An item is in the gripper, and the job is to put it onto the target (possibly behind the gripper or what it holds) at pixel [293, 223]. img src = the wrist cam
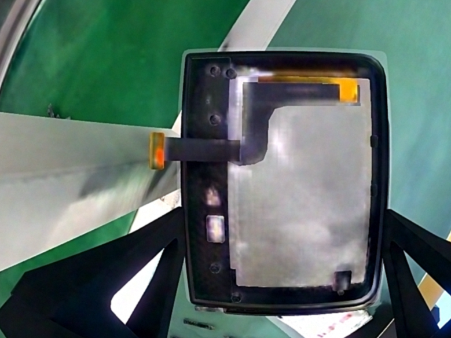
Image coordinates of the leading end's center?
(284, 188)
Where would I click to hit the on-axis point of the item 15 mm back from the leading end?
(285, 195)
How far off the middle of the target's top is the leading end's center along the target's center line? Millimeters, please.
13 mm
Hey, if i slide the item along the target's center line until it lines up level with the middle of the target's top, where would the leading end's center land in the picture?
(284, 184)
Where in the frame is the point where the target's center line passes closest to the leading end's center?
(294, 232)
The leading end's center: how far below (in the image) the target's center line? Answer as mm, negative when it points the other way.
-21
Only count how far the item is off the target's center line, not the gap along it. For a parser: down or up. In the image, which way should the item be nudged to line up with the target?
down
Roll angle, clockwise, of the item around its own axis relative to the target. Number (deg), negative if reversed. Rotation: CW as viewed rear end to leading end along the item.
1
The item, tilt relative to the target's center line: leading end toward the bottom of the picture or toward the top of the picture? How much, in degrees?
down, 1°
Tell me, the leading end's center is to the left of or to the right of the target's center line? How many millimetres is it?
left, 4 mm
